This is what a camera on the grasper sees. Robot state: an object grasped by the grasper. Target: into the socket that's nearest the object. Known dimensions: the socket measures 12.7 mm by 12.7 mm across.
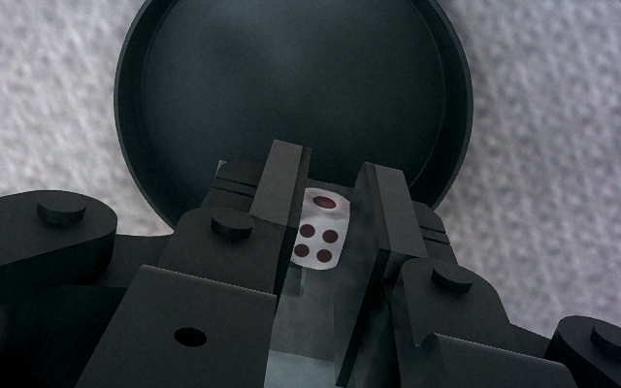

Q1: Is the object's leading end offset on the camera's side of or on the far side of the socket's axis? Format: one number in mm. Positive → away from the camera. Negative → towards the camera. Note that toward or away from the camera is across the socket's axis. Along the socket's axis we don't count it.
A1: +2

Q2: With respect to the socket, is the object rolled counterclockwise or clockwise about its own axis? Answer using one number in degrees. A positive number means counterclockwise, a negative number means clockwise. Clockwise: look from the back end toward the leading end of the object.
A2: -1

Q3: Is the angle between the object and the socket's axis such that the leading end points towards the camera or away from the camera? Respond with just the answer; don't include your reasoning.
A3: towards

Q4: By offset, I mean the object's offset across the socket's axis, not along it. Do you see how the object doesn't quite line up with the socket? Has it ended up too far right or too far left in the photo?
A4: It's ended up too far right.

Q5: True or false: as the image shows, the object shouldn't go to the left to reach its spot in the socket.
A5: False

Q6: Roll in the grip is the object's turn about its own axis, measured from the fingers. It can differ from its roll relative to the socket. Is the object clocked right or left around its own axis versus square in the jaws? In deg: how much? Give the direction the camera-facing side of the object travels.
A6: right, 1°

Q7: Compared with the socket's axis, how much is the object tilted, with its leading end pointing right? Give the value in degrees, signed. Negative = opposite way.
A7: -1
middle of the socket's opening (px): (272, 264)
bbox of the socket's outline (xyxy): [233, 234, 308, 297]
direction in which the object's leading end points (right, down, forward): [-0.24, 0.86, 0.45]
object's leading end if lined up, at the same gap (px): (275, 251)
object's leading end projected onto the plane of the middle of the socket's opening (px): (305, 265)
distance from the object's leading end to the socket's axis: 6 mm
